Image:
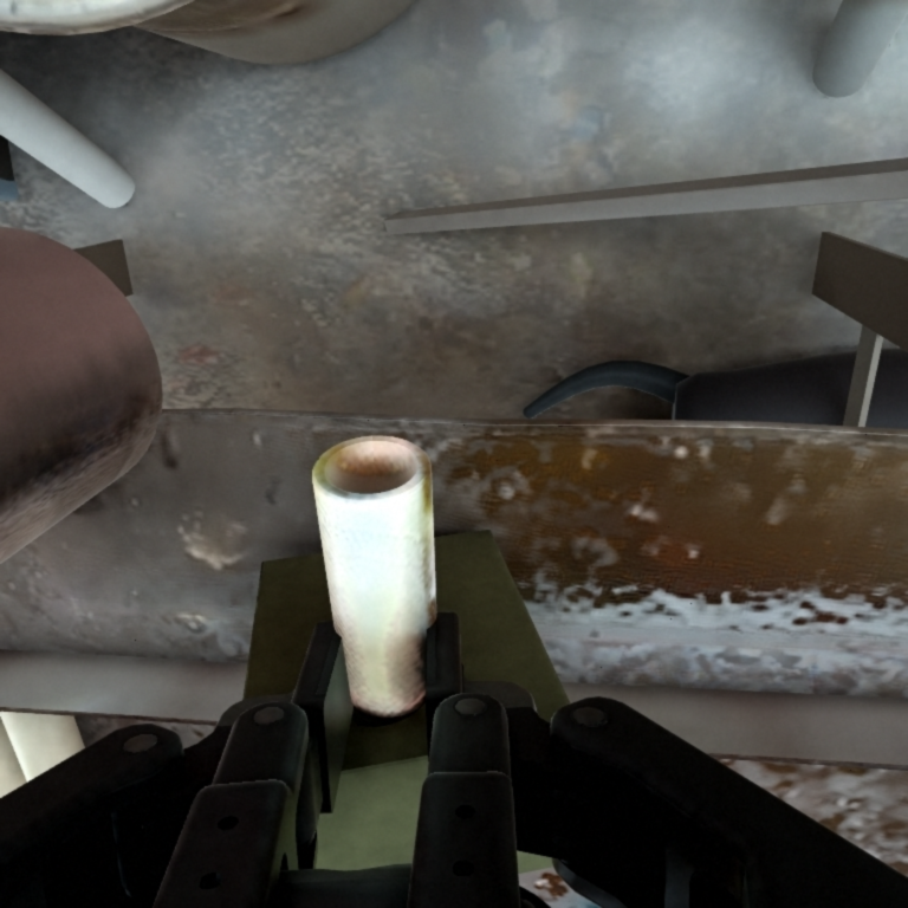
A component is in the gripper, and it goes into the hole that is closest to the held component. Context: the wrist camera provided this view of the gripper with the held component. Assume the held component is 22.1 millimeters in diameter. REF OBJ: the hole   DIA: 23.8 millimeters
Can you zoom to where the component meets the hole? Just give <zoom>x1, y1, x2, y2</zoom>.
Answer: <zoom>170, 250, 690, 770</zoom>
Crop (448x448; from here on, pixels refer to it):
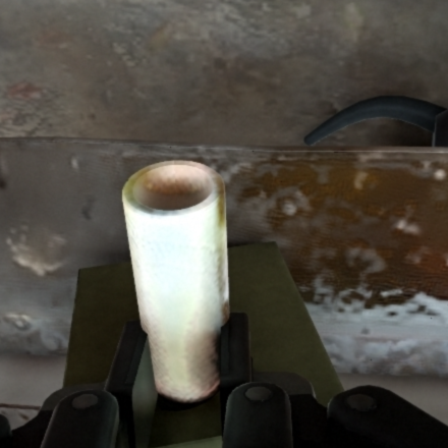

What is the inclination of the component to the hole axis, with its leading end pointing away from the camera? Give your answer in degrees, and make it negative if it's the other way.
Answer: +11.3

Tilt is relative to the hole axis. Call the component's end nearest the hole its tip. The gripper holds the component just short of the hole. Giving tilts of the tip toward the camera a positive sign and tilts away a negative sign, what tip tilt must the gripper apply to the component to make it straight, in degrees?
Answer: +11.3°

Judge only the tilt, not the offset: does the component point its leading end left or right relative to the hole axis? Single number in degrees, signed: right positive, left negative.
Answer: -1.0

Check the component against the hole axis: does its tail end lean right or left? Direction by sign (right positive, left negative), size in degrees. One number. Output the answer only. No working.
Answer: +1.0
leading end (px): (190, 368)
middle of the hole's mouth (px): (180, 378)
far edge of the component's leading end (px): (186, 337)
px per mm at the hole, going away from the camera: 2.5
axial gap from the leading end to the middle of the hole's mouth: 3.0 mm
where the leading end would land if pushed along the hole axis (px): (191, 377)
